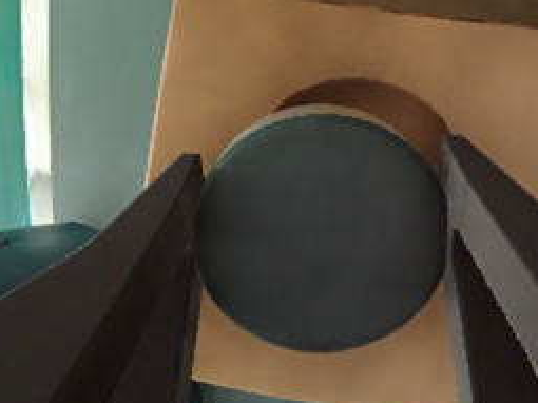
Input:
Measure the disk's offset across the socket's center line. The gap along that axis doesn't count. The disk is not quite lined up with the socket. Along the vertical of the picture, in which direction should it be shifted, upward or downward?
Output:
Upward
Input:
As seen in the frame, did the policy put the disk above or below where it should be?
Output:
Below
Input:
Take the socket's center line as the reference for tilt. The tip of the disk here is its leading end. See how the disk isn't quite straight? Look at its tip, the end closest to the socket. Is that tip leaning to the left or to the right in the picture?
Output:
Left
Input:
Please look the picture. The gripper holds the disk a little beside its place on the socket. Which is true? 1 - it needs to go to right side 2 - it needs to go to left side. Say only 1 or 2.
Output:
1
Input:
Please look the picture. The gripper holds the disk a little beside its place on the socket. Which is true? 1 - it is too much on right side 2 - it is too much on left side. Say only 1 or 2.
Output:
2
